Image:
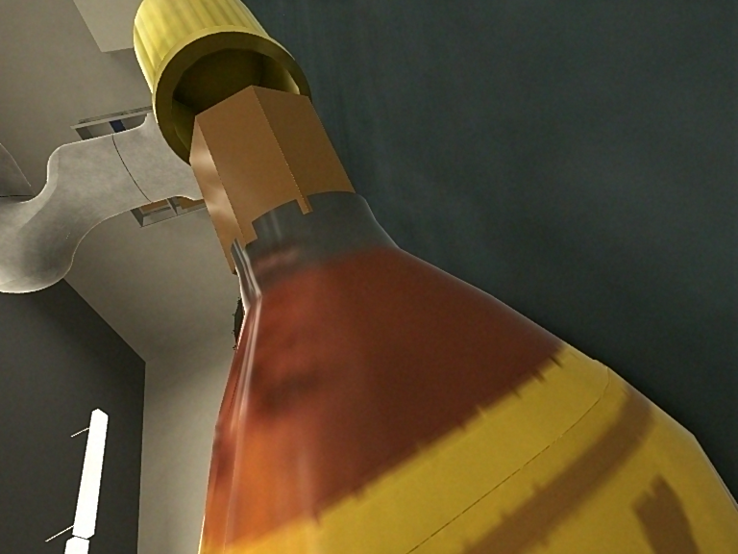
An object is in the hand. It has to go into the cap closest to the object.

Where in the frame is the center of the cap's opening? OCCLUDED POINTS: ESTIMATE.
(243, 119)

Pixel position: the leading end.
(261, 145)

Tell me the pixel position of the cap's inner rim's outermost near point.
(205, 54)

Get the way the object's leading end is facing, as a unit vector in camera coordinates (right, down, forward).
[-0.42, -0.89, 0.19]

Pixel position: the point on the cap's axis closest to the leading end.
(266, 157)

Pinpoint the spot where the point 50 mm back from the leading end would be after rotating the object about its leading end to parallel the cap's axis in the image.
(396, 375)

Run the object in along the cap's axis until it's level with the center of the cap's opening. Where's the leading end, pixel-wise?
(238, 105)

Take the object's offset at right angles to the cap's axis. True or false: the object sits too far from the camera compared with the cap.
False

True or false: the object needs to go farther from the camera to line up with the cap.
True

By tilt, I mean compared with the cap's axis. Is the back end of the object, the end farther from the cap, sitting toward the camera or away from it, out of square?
Away from it

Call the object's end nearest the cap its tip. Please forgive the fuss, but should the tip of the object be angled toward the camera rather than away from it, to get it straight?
No

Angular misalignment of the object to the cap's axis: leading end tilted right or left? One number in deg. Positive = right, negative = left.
5.7

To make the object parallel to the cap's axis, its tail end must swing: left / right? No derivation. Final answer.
right

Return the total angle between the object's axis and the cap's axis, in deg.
11.8 degrees
